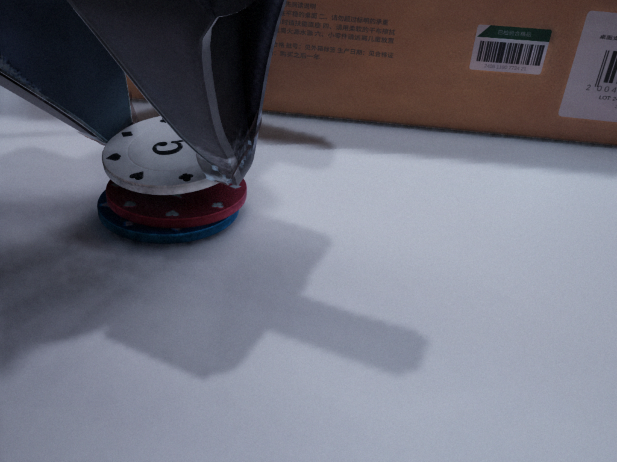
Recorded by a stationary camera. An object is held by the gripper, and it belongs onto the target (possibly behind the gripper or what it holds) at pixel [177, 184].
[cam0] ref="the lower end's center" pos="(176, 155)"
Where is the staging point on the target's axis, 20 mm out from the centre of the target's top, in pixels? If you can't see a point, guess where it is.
(174, 117)
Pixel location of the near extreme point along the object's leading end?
(179, 194)
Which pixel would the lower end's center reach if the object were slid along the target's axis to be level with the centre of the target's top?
(178, 184)
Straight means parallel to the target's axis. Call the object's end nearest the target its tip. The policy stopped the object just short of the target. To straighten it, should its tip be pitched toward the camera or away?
Its tip should be pitched toward the camera.
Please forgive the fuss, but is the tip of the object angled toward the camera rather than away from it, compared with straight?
No
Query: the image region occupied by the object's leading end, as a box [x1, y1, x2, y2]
[104, 121, 247, 195]
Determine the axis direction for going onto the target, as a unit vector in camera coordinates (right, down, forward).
[-0.07, 0.86, 0.51]
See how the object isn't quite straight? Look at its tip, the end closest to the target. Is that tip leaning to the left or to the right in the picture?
Right
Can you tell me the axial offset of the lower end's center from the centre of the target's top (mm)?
8.9
